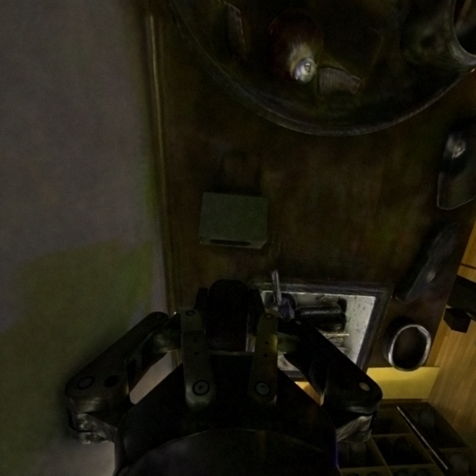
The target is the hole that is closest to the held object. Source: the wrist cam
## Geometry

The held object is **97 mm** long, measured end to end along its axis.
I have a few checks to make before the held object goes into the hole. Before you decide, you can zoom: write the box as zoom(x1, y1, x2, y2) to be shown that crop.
zoom(140, 210, 330, 400)
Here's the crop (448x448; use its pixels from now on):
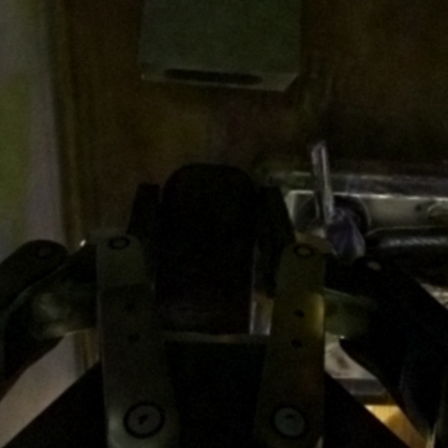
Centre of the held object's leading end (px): x=212, y=163
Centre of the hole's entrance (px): x=212, y=77
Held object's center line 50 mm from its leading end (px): x=202, y=302
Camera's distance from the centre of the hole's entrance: 19.2 cm
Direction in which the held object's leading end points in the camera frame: [0.07, -0.99, 0.09]
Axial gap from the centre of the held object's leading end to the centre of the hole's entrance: 31.2 mm
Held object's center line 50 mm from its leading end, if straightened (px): x=202, y=310
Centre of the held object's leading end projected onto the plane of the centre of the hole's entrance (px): x=217, y=82
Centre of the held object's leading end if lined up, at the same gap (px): x=207, y=160
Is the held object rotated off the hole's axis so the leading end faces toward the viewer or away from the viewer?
Toward
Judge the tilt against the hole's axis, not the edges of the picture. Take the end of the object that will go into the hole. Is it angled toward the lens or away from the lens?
Toward the lens
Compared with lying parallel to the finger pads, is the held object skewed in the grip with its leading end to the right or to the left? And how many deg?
Right, 1°
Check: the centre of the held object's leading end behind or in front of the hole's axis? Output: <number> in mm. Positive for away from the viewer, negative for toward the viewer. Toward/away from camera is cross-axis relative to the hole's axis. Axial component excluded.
6.6
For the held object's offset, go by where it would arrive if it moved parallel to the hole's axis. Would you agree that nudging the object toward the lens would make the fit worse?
No
